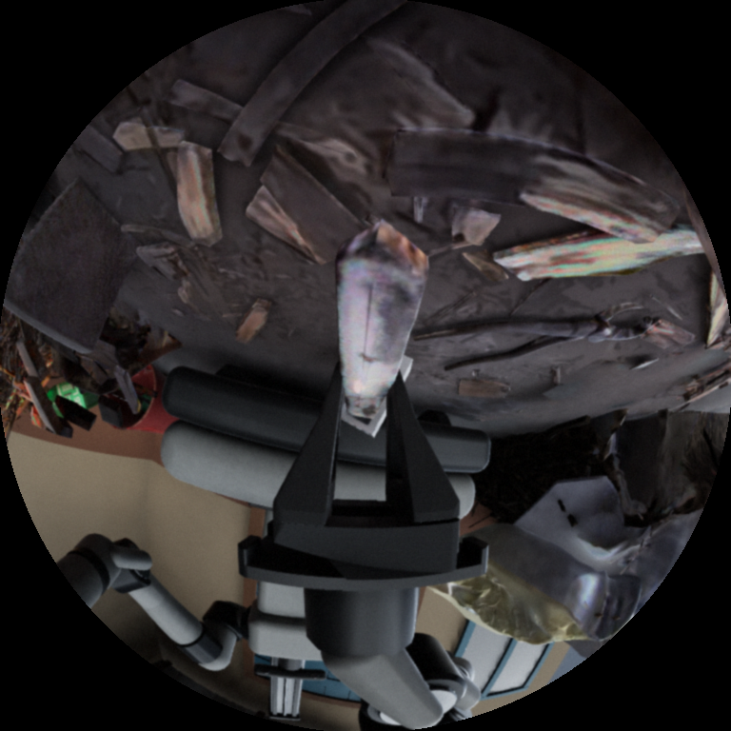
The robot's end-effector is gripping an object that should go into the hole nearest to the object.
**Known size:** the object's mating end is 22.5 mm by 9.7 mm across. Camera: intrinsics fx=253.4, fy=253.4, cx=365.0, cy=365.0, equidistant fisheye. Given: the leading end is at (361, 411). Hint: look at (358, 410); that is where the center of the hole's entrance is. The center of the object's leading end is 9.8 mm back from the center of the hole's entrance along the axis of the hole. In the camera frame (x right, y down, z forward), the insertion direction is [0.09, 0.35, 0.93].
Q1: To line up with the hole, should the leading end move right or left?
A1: Left
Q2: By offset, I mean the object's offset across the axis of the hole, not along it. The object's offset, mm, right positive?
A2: 4 mm
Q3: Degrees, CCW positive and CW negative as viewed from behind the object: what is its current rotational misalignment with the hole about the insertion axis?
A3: 19°
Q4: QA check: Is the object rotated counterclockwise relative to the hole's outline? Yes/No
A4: Yes
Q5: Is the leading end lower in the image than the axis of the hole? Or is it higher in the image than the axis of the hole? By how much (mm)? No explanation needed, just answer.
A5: 2 mm lower
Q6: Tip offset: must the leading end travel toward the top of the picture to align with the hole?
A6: Yes
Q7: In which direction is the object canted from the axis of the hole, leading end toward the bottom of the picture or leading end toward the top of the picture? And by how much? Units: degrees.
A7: 2 deg down
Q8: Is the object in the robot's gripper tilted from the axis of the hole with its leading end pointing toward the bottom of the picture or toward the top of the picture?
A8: Down
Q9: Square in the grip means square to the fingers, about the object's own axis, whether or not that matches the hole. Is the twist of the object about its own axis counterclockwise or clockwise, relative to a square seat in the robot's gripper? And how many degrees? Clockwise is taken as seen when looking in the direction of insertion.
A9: 9 deg clockwise
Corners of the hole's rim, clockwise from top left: (348, 396), (375, 411), (367, 425), (340, 410)
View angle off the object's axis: 12 deg
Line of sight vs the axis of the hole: 12 deg
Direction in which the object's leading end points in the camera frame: [-0.05, 0.38, 0.92]
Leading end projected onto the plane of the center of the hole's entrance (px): (362, 413)
